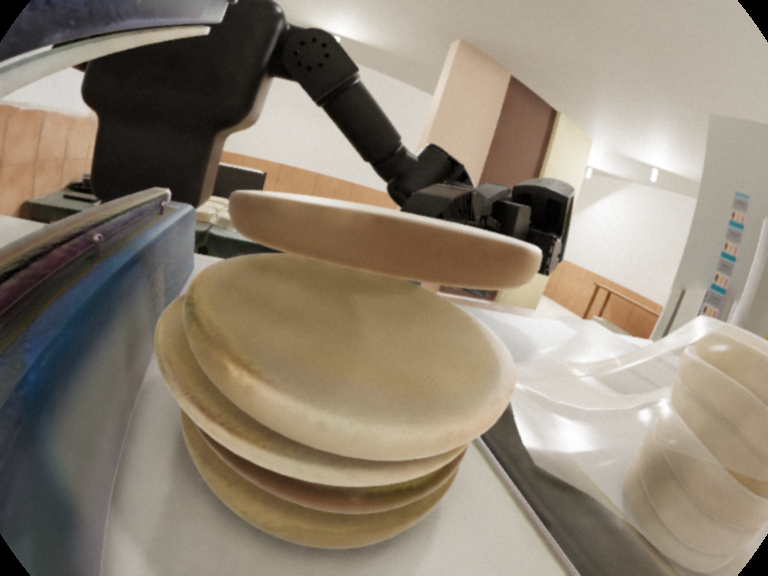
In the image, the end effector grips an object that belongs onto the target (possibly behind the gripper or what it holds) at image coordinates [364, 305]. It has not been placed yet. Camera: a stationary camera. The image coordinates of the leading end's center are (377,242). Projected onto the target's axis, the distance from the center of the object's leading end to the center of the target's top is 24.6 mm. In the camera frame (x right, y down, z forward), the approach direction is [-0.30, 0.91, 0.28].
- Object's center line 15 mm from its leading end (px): (383,213)
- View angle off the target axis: 70°
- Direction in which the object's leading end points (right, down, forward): [-0.18, 0.95, 0.26]
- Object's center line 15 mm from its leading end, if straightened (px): (386,214)
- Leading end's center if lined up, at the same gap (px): (381,252)
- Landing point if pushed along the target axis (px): (364,287)
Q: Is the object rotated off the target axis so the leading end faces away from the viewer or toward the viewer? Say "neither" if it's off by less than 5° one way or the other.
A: neither
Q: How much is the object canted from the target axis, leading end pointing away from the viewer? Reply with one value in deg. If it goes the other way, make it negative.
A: -1
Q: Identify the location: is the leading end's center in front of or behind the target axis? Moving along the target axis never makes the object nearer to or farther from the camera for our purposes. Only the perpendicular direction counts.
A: Behind
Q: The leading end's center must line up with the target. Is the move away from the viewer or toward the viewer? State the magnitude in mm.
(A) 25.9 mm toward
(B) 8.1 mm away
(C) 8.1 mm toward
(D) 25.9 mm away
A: A
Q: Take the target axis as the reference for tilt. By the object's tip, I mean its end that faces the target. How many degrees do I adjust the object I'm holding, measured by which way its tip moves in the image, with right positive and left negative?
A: -7°
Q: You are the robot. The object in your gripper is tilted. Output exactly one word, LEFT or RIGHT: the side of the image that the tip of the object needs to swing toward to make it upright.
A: LEFT
